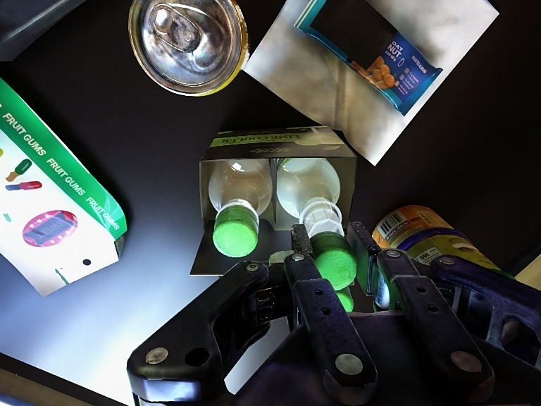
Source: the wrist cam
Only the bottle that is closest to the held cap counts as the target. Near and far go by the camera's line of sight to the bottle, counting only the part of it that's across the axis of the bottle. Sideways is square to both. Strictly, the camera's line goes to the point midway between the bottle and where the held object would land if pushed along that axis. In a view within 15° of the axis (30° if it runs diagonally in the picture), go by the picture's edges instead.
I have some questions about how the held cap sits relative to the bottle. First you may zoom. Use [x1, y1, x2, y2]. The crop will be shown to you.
[270, 180, 380, 290]
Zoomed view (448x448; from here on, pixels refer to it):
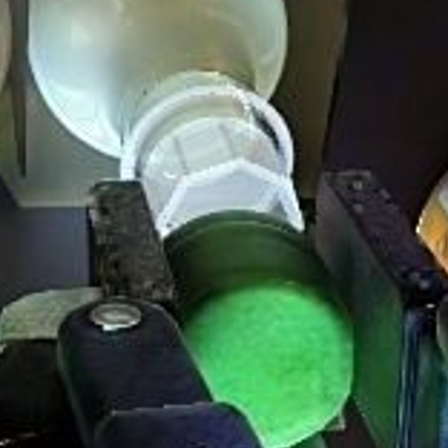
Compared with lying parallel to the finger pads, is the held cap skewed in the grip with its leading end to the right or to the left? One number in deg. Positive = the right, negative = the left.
0
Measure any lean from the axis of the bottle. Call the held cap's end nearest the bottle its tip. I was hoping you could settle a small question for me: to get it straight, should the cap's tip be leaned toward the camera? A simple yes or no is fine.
Yes
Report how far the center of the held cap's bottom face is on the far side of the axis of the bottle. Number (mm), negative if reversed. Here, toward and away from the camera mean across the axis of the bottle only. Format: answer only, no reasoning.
2.6
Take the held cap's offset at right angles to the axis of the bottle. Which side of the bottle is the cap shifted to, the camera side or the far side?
The far side, 2.6 mm.
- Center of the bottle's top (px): [230, 224]
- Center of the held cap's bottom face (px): [231, 299]
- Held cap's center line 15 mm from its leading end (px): [253, 356]
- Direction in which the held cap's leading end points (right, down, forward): [-0.01, -0.31, 0.95]
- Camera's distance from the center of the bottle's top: 18.6 cm
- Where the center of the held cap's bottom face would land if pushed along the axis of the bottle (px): [212, 247]
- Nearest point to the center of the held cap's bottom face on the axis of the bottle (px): [250, 275]
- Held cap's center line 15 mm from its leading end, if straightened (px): [256, 368]
